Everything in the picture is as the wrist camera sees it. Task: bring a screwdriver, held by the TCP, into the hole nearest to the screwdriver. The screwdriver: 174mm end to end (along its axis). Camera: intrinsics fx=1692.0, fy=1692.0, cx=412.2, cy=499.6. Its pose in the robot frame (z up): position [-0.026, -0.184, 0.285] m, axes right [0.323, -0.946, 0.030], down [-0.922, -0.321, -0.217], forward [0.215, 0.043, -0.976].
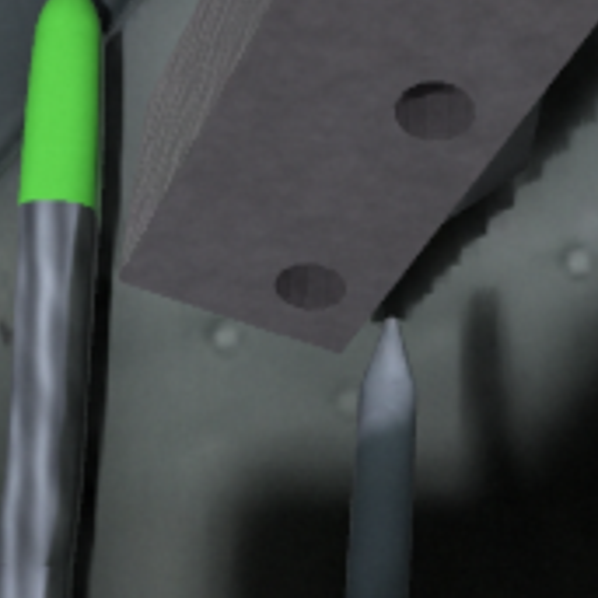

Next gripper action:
Move the screwdriver 3 mm right. Then guide it straight in.
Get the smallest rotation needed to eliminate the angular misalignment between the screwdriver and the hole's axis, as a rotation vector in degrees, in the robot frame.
[0, 0, 0]
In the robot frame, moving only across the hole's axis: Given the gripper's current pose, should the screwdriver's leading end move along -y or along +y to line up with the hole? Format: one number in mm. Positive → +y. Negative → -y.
-3
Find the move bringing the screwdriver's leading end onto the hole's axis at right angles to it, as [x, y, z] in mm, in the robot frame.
[0.7, -3.2, -0.6]
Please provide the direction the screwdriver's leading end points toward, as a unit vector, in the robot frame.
[0.90, 0.26, -0.35]
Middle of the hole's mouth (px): [434, 112]
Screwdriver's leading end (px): [391, 321]
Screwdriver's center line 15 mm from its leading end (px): [385, 458]
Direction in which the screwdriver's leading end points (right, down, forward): [0.03, -0.84, 0.55]
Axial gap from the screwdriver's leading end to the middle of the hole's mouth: 27 mm
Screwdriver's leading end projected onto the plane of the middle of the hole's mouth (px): [401, 105]
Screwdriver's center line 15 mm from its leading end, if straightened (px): [385, 458]
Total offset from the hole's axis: 3 mm
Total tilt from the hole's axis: 0.0°
